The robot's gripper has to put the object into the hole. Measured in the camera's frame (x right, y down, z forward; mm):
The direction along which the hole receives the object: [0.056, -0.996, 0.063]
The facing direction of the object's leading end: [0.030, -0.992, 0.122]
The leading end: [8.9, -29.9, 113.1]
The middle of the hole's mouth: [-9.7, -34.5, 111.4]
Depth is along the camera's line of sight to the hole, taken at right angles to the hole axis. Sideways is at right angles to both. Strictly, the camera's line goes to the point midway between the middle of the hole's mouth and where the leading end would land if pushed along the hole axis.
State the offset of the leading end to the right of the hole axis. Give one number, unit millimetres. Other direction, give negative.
18.8

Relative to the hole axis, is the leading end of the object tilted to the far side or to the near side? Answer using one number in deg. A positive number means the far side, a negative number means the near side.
3

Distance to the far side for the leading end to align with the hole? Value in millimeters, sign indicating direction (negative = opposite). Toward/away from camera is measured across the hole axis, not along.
-1.5

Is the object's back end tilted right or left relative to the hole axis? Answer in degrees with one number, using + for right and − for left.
1
